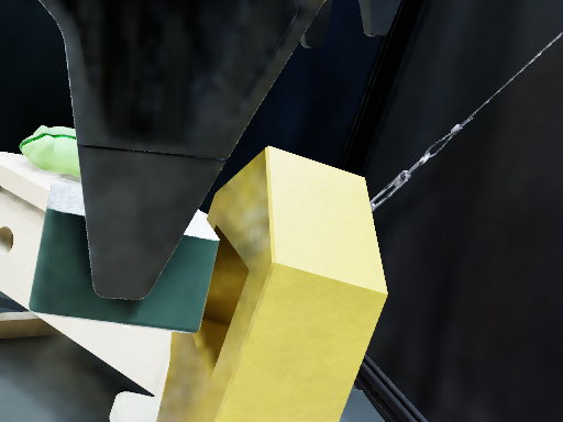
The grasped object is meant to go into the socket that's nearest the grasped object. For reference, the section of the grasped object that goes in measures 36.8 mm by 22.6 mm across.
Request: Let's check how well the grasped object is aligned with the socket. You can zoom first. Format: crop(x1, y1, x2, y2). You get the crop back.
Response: crop(30, 102, 350, 422)
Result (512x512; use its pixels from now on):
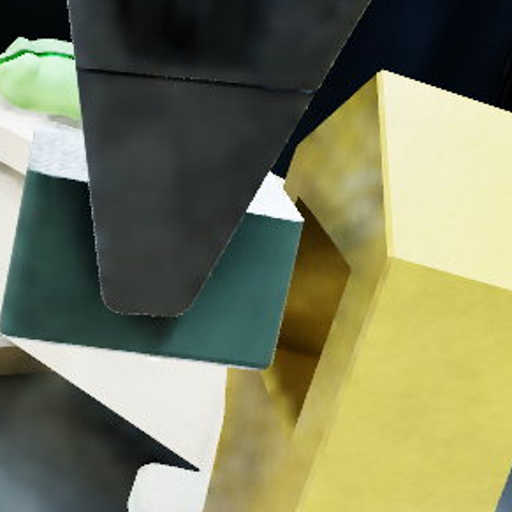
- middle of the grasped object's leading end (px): (273, 263)
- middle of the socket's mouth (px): (294, 308)
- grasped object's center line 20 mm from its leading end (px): (138, 242)
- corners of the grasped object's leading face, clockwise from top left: (271, 169), (309, 222), (275, 374), (243, 298)
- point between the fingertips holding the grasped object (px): (147, 270)
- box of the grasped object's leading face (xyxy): [243, 169, 309, 374]
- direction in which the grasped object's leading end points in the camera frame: [0.95, 0.18, 0.27]
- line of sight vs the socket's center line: 74.8 degrees
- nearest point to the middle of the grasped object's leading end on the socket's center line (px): (263, 300)
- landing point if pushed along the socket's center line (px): (304, 272)
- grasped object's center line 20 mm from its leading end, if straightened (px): (142, 228)
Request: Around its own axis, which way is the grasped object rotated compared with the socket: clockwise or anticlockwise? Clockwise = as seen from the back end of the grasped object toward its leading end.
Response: anticlockwise
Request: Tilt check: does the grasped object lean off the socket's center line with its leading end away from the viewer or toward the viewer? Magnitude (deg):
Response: 2.9 degrees toward
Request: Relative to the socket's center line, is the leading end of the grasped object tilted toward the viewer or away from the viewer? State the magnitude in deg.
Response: 2.9 degrees toward
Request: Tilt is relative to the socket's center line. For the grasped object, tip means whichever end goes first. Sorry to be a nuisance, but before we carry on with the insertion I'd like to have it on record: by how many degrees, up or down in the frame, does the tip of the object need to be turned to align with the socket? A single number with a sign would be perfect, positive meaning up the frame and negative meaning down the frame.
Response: -6.0°
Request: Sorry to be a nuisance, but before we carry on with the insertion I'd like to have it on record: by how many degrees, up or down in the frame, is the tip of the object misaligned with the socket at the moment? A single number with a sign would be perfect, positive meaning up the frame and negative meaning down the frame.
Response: +6.0°
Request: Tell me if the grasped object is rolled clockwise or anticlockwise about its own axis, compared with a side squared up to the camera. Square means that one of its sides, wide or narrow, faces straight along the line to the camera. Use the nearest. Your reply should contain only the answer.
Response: clockwise
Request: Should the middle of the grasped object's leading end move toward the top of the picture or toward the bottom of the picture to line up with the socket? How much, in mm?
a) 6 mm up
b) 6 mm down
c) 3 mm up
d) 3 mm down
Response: b
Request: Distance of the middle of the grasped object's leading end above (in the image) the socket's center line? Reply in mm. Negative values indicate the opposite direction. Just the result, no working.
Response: 6
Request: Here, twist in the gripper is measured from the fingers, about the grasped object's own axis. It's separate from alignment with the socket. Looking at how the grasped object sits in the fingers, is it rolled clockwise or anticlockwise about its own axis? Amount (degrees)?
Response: 1.1 degrees anticlockwise
